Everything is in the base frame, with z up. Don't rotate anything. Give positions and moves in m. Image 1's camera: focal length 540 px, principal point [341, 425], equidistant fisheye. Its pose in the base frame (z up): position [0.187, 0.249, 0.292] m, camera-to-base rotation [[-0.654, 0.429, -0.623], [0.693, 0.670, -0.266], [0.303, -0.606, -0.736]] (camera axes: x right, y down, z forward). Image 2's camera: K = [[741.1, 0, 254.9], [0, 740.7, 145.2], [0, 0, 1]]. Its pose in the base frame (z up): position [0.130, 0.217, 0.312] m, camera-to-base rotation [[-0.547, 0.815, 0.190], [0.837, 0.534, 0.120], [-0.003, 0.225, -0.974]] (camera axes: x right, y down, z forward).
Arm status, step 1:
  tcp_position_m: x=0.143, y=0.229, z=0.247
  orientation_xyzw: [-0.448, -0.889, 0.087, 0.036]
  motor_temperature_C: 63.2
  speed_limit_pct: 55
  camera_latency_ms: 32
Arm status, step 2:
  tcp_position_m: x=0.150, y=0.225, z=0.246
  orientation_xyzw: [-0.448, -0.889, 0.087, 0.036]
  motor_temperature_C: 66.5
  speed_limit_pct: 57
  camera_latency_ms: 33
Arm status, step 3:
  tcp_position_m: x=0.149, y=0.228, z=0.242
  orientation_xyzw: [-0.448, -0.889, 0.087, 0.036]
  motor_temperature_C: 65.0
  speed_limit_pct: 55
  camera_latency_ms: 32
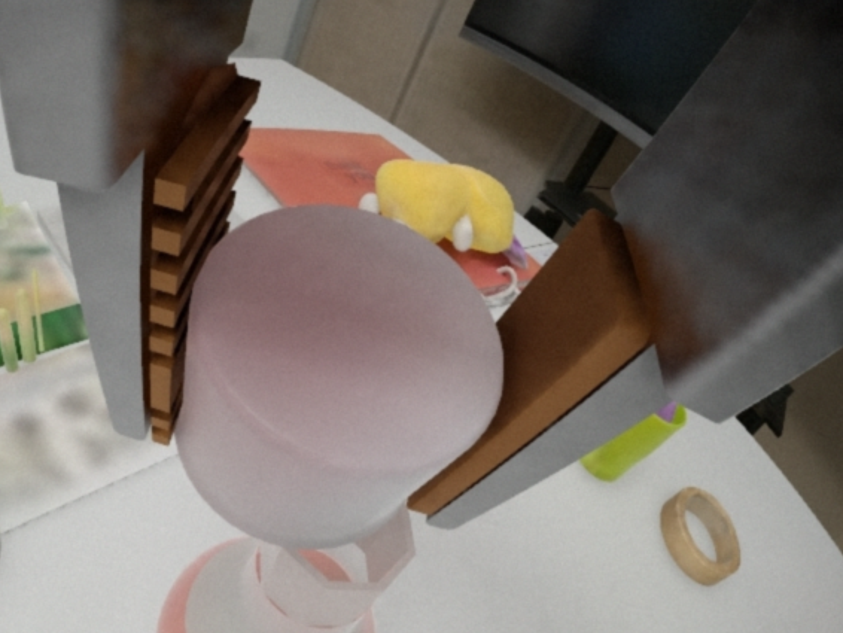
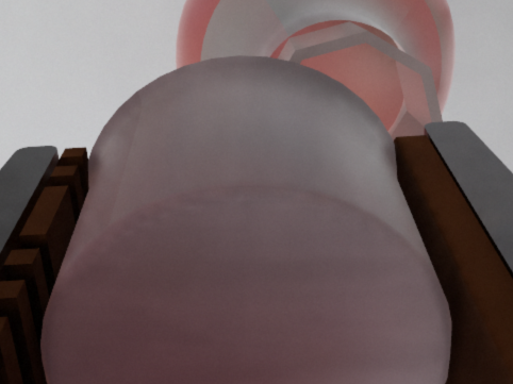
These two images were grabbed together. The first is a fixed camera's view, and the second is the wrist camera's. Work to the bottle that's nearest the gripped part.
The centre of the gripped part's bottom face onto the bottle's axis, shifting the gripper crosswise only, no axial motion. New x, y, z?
x=0.139, y=0.237, z=0.242
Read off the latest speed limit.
55%
